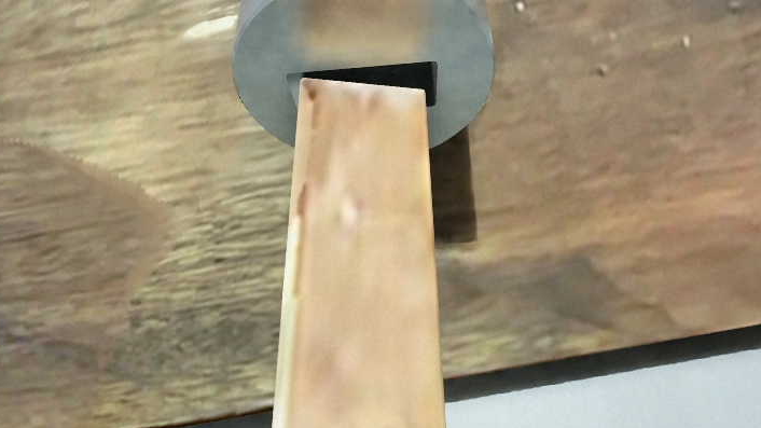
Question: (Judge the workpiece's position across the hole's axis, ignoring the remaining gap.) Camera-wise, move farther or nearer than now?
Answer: Farther
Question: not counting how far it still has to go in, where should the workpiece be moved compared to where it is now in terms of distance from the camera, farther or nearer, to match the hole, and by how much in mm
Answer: farther, 4.9 mm
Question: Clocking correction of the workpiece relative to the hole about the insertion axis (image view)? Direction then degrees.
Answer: CCW 14 deg
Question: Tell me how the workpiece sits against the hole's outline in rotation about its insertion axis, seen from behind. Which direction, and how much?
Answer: Clockwise, 14 degrees
